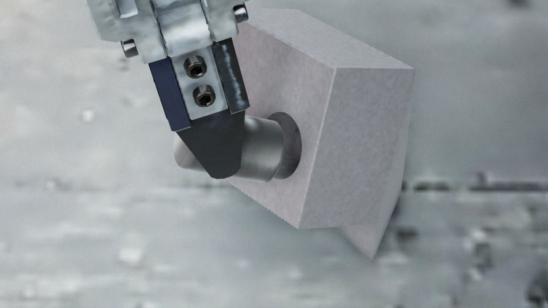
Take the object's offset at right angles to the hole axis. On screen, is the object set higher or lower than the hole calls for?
lower
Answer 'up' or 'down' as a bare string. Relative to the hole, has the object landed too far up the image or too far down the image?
down
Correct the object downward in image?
No
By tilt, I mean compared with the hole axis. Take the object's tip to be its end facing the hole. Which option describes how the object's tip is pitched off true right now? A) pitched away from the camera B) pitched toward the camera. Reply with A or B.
B
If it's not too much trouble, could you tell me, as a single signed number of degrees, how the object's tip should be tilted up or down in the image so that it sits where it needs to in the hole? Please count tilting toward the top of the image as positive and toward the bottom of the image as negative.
+10°
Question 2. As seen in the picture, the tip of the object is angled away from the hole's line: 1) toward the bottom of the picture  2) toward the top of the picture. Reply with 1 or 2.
1
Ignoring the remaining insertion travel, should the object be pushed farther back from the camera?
Yes.
